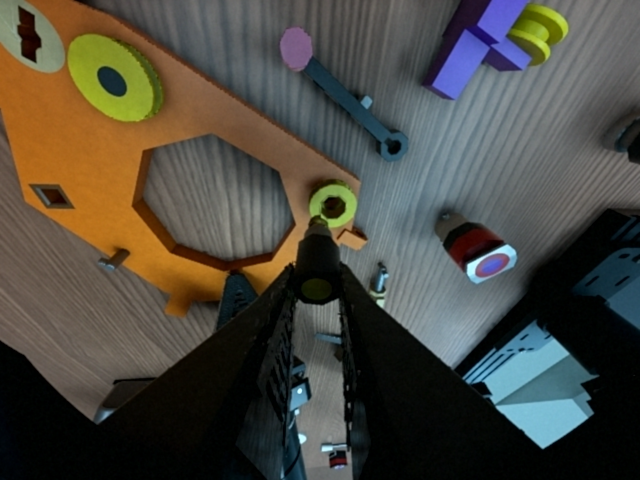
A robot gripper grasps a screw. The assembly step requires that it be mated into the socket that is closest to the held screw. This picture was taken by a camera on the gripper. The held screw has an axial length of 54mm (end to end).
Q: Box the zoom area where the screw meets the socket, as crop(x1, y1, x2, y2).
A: crop(250, 150, 380, 280)
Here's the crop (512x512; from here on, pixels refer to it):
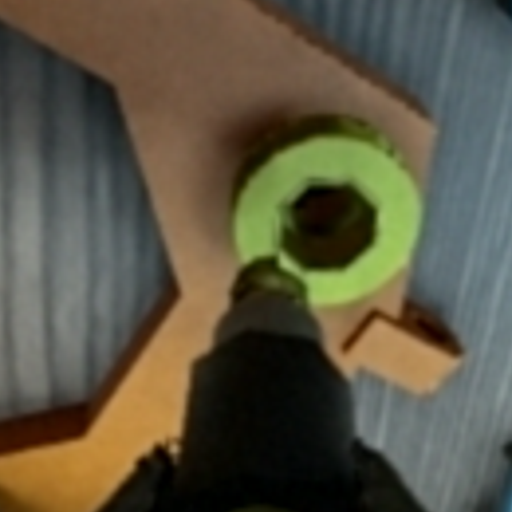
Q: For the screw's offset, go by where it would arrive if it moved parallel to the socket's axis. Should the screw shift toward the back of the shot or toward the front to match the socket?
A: Toward the back
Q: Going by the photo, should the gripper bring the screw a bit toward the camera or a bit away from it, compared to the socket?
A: A bit away from the camera, 6 mm.
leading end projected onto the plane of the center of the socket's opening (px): (258, 214)
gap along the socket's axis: 24 mm
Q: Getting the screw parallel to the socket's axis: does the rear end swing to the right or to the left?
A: right
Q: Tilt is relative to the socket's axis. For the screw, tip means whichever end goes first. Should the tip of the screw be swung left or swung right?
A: It should be swung left.
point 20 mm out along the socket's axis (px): (345, 286)
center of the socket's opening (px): (327, 228)
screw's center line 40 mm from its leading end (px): (265, 461)
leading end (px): (269, 285)
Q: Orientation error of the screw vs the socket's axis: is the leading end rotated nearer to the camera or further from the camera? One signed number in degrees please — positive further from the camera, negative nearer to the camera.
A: +2.0
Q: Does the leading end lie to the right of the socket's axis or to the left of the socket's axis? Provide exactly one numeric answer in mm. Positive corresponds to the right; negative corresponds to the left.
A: -12
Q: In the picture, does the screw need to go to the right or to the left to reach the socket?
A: It needs to go to the right.
